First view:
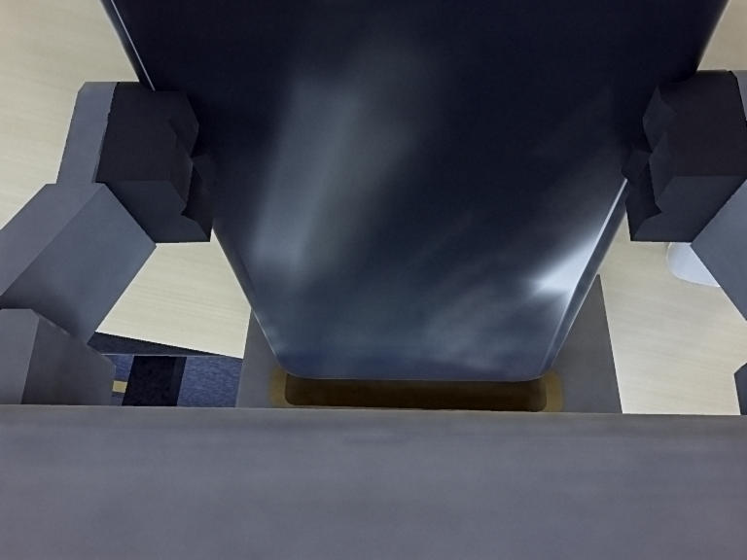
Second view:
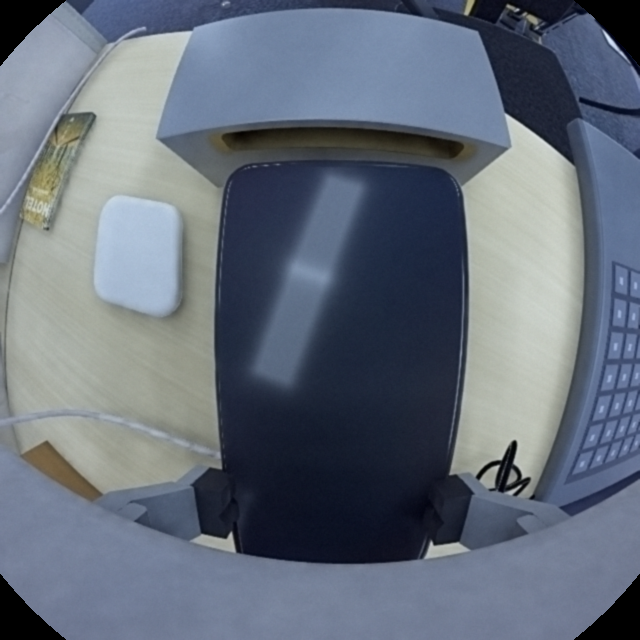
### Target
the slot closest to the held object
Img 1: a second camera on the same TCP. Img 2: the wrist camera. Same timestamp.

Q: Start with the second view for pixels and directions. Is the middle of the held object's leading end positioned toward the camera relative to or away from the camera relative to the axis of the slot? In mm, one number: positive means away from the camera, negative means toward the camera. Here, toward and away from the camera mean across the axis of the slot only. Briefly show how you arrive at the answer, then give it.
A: The second view: leading end at x=343, y=164, slot at x=343, y=137
The first view: leading end at x=414, y=365, slot at x=414, y=388
Let g be the gap along the axis, d the offset away from the second view's camera, and s the offset to the right in the second view
s ≈ 0.3 mm
In the second view it looks 8.3 mm out along the axis: 0.86 g + 0.52 d = 8.3
In the first view it looks 6.3 mm out along the axis: 0.4 g + 0.92 d - 0.04 s = 6.3
Solving: g = 7.5 mm, d = 3.6 mm
=> 3.6

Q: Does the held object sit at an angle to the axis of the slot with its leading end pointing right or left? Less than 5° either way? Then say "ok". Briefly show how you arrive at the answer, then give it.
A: Leading end at x=343, y=164
50 mm back along its center line: x=342, y=331
If it were straight, that would be at x=337, y=329
The difference has a component of 4.8 px right
At about 3.56 px/mm, that's 4.8 / 3.56 = 1.3 mm
Its back end leans asin(1.3 / 50) = 1° that way, so its leading end points left
=> ok

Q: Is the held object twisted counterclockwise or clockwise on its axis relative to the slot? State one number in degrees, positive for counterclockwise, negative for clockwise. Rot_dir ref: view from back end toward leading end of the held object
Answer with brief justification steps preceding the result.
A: Across its leading end, its midline runs from x=241, y=168 to x=444, y=172
Matched to the slot, that would run from x=241, y=168 to x=443, y=172
So it's rolled about 0°
=> 0

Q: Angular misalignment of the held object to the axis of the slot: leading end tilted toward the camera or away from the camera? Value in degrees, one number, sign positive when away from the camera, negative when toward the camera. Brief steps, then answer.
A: Leading end at x=343, y=164
50 mm back along its center line: x=342, y=331
If it were straight, that would be at x=337, y=329
The difference has a component of 2.0 px toward the camera
At about 0.5 px/mm, that's 2.0 / 0.5 = 4.0 mm
Its back end leans asin(4.0 / 50) = 5° that way, so its leading end points away from the camera
=> 5
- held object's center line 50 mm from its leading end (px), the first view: x=412, y=280
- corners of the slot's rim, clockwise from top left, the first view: x=287, y=365, x=544, y=371, x=548, y=412, x=283, y=404
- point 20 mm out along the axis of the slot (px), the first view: x=416, y=357
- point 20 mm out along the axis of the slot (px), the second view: x=341, y=197
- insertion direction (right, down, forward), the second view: [0.04, -0.99, -0.10]
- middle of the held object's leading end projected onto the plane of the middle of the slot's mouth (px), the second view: x=344, y=143
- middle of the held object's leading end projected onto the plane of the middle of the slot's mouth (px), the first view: x=413, y=376

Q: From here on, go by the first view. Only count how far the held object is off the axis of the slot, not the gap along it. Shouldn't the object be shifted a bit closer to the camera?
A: Yes
